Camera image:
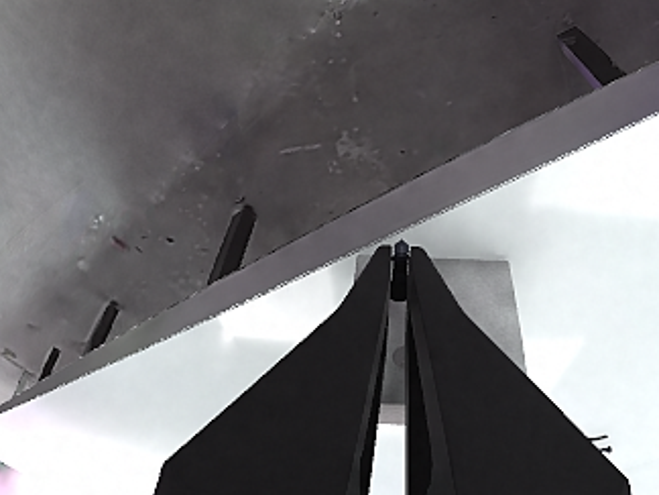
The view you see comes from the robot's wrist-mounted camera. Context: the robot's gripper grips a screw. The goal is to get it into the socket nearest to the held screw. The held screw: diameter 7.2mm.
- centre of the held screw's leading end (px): (398, 290)
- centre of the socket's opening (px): (405, 357)
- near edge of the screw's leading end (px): (397, 302)
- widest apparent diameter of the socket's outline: 27 px
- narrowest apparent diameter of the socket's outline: 23 px
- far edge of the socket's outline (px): (406, 345)
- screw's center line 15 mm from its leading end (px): (401, 250)
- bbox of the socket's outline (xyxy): [391, 345, 418, 368]
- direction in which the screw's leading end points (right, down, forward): [0.02, 0.68, 0.74]
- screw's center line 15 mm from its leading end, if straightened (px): (400, 250)
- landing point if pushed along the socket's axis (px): (394, 348)
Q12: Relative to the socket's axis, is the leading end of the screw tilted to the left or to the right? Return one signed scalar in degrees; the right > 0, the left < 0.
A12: 0
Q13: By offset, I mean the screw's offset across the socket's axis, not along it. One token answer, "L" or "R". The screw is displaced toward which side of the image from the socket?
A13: L
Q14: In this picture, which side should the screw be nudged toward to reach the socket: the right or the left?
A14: It should be nudged toward the right.
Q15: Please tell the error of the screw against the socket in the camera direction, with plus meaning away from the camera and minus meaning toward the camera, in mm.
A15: +2.7 mm
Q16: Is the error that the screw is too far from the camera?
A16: Yes
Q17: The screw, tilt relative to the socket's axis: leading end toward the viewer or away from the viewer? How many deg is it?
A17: away, 1°
